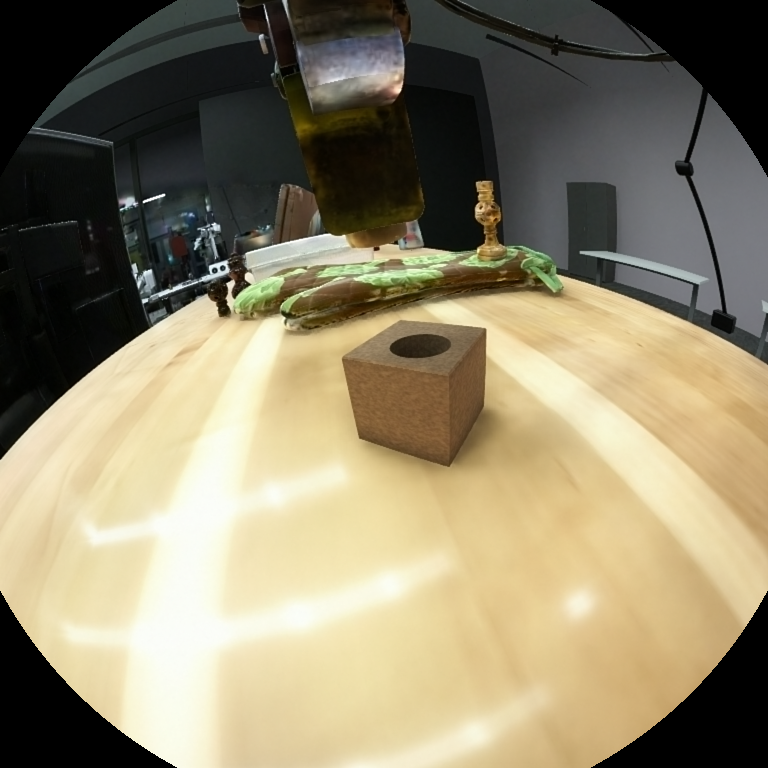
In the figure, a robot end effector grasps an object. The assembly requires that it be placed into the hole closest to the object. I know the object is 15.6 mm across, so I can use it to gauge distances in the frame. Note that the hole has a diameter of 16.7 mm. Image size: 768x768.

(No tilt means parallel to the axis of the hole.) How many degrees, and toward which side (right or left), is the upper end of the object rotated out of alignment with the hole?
4° to the left
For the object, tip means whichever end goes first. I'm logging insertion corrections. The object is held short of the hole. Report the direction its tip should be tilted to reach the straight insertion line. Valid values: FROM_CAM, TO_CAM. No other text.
TO_CAM
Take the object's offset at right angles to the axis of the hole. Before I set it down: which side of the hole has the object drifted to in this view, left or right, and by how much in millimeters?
Left, 7.8 millimeters
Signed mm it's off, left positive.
7.8 mm
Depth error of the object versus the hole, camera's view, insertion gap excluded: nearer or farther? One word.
farther
